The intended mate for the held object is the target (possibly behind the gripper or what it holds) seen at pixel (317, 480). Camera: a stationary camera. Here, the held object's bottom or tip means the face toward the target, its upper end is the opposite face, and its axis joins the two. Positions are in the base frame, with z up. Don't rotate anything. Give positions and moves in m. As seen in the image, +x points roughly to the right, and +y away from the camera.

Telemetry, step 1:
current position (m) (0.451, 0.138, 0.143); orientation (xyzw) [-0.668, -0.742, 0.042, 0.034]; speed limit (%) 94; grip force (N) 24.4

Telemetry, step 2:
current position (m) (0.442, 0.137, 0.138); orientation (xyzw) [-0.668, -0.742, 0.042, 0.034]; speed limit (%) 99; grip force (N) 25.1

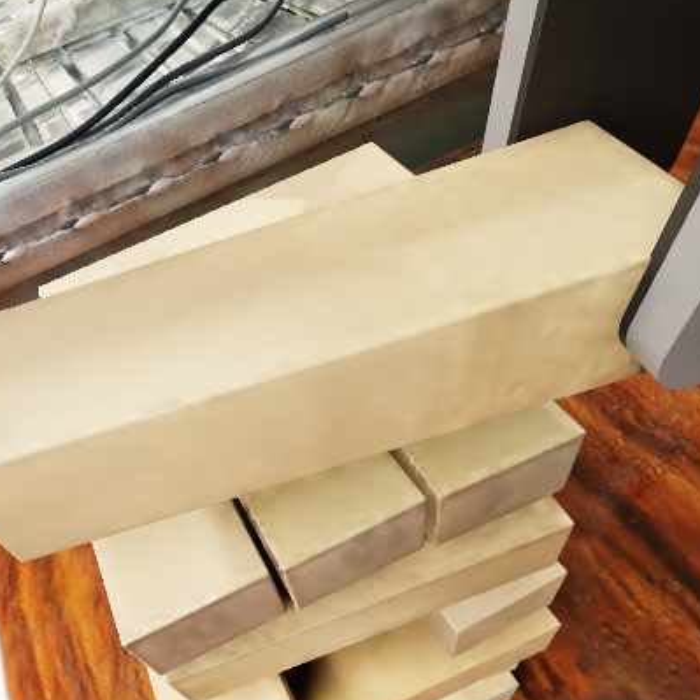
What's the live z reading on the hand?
0.138 m
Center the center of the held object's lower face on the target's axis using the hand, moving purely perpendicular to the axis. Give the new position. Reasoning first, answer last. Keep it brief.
Now at (0.442, 0.137, 0.138)
Move by (-0.001, 0.005, 0.000)
x: 0.442 - 0.001 = 0.441
y: 0.137 + 0.005 = 0.142
z: 0.138 + 0.000 = 0.138
Final answer: (0.441, 0.142, 0.138)
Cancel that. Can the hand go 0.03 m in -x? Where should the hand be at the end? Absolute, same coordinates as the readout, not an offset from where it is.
(0.412, 0.137, 0.138)
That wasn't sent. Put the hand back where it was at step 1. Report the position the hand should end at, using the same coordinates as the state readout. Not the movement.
(0.451, 0.138, 0.143)
